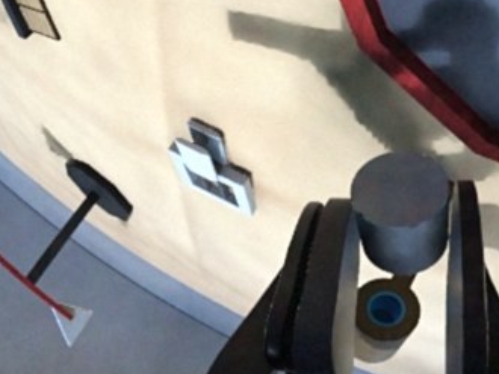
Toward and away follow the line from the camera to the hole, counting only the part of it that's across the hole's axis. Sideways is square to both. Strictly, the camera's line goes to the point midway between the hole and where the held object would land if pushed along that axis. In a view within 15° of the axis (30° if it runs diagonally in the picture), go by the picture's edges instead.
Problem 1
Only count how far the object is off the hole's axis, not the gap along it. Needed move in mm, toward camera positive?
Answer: 2.3 mm

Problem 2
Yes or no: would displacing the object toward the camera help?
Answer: Yes

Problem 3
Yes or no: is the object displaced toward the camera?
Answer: No

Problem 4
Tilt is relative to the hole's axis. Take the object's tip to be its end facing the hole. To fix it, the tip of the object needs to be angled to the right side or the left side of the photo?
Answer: It needs to be angled to the left side.

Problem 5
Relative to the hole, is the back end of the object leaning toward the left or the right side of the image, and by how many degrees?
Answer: Toward the left side, 13.9 degrees

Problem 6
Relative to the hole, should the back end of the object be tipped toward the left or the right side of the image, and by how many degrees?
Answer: Toward the right side, 13.9 degrees

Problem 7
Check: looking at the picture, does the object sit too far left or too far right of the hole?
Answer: Too far right

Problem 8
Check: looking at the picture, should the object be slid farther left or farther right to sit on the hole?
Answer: Farther left

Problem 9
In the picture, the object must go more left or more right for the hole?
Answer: More left
